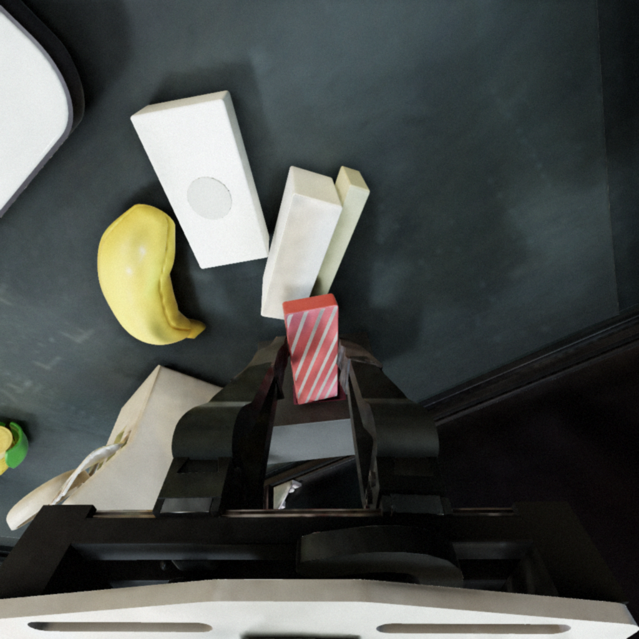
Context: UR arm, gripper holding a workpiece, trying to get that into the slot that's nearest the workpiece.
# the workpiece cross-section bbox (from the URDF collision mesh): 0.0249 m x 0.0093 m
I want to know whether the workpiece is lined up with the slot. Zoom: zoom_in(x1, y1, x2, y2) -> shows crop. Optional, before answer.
zoom_in(240, 290, 420, 470)
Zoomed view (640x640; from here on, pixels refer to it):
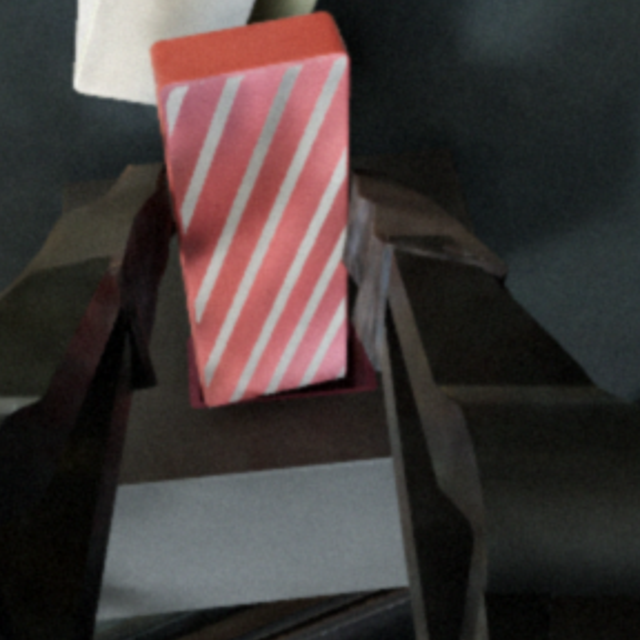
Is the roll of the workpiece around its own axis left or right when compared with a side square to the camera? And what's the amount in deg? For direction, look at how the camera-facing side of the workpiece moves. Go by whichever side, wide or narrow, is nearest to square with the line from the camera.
right, 9°
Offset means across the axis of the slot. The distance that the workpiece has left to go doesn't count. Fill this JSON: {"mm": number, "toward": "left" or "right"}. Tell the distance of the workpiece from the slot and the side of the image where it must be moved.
{"mm": 2, "toward": "right"}
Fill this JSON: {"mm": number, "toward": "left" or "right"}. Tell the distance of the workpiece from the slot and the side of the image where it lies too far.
{"mm": 2, "toward": "left"}
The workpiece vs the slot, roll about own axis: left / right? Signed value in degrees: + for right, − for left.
+8
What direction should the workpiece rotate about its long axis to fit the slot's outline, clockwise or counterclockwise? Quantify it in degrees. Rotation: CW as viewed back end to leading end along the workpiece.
clockwise, 8°
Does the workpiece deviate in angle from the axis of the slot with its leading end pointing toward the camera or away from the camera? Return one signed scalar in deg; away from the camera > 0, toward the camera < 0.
+1
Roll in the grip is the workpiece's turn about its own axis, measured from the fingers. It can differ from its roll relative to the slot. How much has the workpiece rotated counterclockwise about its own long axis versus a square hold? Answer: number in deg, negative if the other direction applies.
+13
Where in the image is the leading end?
(271, 371)
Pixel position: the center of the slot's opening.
(280, 362)
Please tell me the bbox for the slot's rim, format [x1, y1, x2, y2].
[196, 323, 367, 403]
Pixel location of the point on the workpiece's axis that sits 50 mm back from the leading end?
(257, 177)
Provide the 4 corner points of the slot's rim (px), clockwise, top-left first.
(196, 339), (356, 323), (367, 386), (200, 403)
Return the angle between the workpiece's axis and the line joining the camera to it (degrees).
33°
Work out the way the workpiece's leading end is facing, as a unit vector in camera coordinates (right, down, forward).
[0.03, 0.72, 0.70]
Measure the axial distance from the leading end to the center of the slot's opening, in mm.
2 mm
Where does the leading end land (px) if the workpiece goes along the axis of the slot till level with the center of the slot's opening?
(271, 378)
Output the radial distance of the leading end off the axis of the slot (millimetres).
4 mm
